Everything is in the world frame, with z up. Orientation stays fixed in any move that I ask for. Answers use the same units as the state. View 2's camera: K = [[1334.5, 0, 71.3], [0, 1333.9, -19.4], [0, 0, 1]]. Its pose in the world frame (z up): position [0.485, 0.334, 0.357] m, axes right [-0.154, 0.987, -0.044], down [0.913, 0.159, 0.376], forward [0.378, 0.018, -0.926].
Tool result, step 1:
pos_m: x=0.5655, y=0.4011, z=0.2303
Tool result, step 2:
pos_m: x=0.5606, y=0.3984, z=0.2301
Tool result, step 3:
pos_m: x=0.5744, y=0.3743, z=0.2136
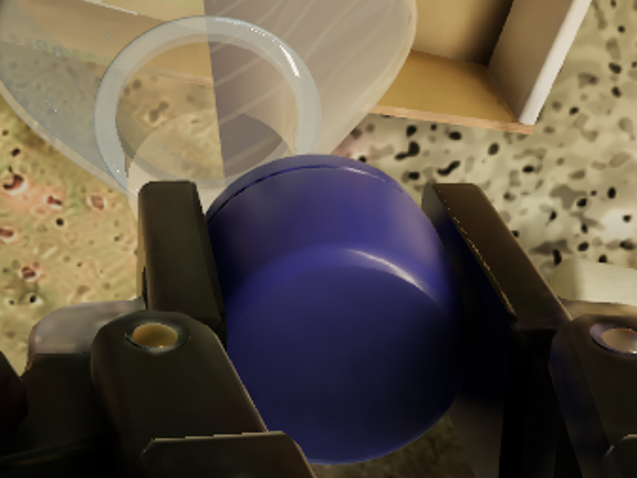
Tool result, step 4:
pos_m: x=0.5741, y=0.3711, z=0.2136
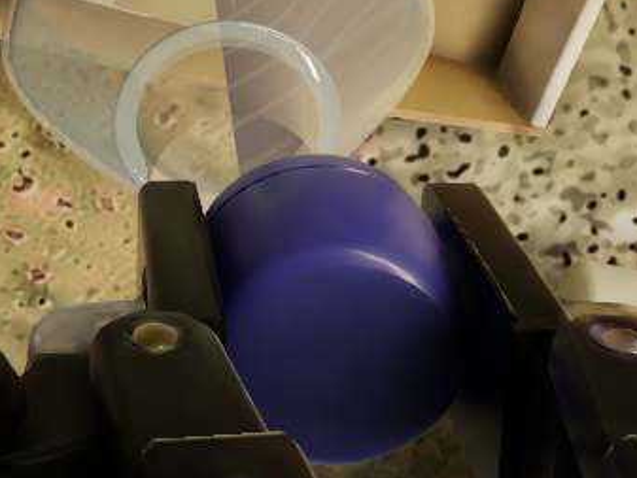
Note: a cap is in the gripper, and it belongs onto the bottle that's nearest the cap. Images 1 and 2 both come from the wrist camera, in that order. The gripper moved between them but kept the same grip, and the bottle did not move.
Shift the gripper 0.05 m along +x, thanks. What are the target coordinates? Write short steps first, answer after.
Now at x=0.5741, y=0.3711, z=0.2136
Move by x=0.0500, y=0.0000, z=0.0000
x: 0.5741 + 0.0500 = 0.6241
y: 0.3711 + 0.0000 = 0.3711
z: 0.2136 + 0.0000 = 0.2136
=> x=0.6241, y=0.3711, z=0.2136
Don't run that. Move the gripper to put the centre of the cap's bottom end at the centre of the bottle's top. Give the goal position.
x=0.5756, y=0.3633, z=0.1986
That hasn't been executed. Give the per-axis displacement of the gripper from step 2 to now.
x=0.0135, y=-0.0273, z=-0.0165
